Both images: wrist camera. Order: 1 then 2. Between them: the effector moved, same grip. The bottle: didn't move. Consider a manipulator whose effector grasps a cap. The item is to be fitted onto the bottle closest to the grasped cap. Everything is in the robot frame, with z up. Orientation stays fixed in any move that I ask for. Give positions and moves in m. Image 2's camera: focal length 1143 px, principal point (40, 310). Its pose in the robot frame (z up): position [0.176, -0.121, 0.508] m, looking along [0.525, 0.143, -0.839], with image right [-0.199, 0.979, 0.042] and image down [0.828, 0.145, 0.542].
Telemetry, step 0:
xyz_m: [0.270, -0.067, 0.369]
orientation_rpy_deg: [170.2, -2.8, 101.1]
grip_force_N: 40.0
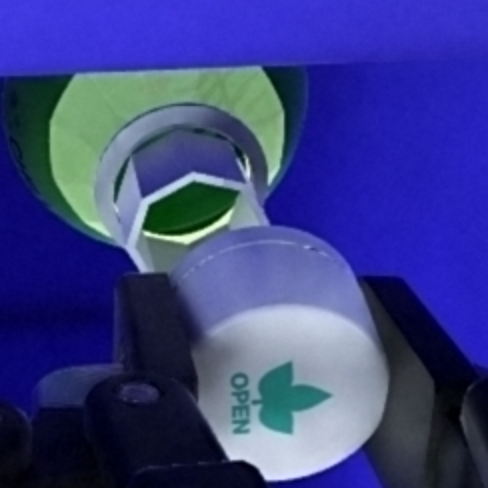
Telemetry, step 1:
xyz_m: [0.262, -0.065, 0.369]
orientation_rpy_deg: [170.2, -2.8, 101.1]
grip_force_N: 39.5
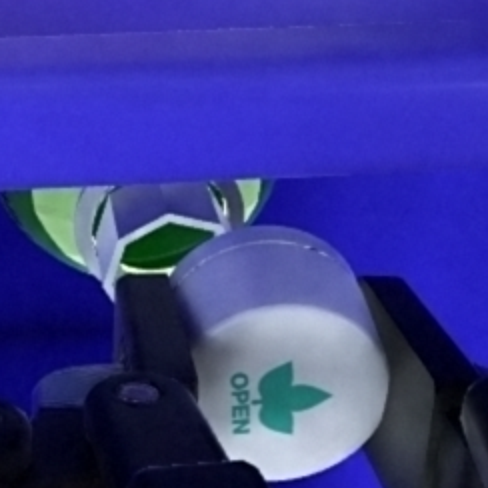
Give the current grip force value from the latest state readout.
39.5 N
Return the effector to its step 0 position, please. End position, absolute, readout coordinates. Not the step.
[0.270, -0.067, 0.369]
